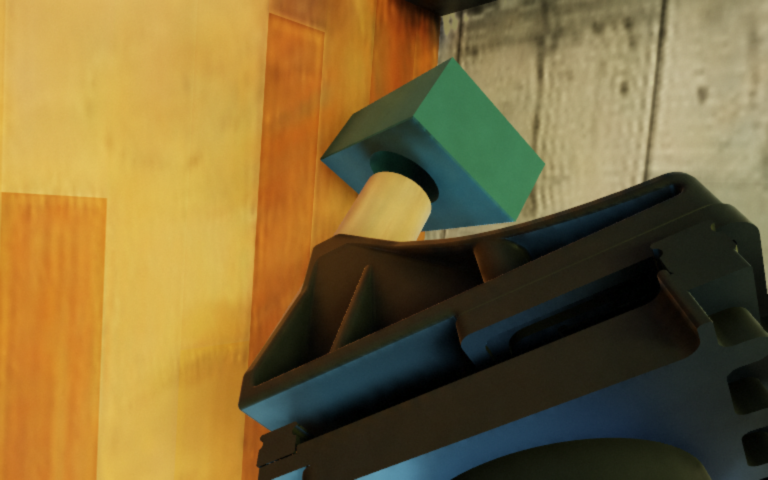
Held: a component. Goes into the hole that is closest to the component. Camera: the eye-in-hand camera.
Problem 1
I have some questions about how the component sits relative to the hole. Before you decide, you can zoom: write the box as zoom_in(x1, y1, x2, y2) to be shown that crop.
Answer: zoom_in(340, 140, 480, 280)
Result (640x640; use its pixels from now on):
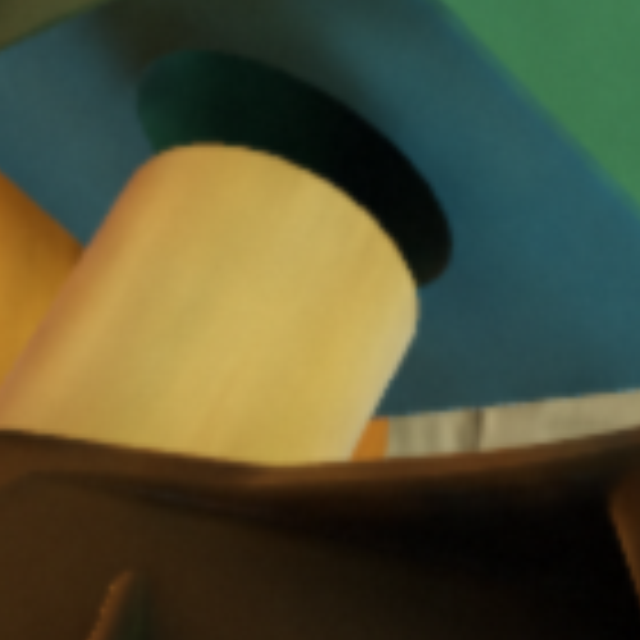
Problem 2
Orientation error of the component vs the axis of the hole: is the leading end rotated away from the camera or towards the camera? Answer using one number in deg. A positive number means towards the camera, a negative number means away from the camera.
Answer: -9.9
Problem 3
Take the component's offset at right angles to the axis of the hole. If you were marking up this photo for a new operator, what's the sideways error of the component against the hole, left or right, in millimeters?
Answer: Right, 3 mm
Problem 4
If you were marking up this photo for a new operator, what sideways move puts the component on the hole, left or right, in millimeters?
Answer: Left, 3 mm
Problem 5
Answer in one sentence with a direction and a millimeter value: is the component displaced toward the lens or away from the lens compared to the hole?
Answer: It is displaced 4 mm toward the lens.
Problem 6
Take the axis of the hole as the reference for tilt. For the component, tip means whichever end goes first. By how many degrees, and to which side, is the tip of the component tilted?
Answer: 2.2° to the left
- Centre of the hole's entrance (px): (290, 176)
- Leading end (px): (271, 258)
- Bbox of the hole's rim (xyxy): [135, 50, 451, 291]
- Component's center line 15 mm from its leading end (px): (200, 382)
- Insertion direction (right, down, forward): [0.50, -0.80, 0.34]
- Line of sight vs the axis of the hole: 62.7°
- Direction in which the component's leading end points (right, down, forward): [0.42, -0.76, 0.50]
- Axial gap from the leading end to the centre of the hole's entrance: 10 mm
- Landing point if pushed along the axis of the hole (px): (324, 175)
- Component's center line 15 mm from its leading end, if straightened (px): (187, 389)
